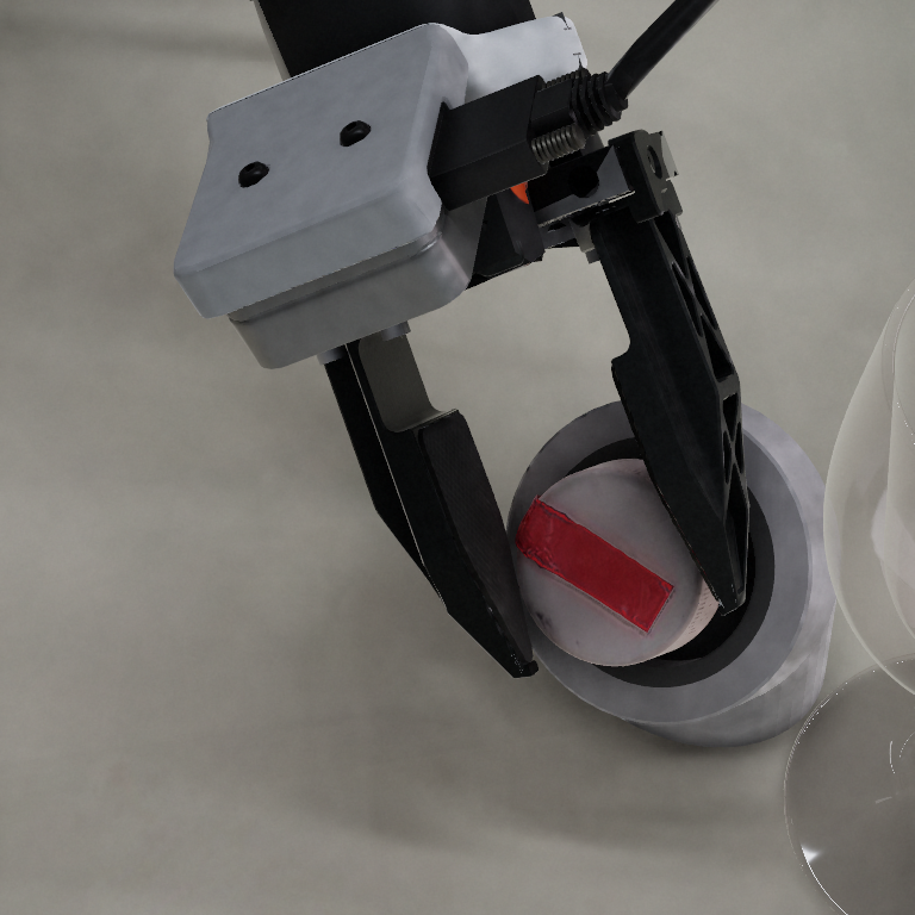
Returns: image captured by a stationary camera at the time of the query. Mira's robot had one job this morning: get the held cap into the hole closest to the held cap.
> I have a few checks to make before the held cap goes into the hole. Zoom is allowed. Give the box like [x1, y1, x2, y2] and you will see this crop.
[380, 290, 830, 740]
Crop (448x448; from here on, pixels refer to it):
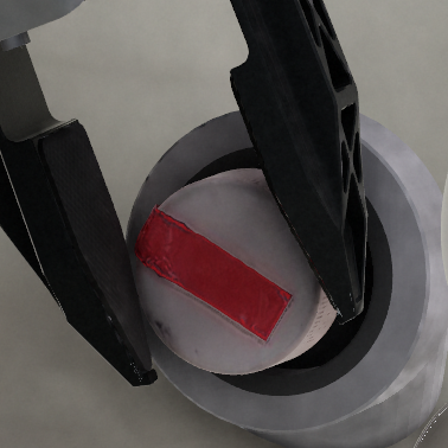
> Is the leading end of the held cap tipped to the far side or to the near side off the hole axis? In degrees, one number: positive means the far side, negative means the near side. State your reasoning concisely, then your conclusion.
If it were straight, the held cap would be seen about 22° from end-on
It's seen about 22° from end-on
Its back end leans 22 - 22 = 0°
Answer: 0
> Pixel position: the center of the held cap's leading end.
(252, 267)
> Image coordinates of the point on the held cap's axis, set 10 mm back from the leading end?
(233, 274)
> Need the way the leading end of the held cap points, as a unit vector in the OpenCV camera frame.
[0.41, -0.10, 0.91]
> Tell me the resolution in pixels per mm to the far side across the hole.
4.7
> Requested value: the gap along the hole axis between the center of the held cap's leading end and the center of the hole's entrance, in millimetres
7.7
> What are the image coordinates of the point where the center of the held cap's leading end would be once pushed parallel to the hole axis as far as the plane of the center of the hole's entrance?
(266, 262)
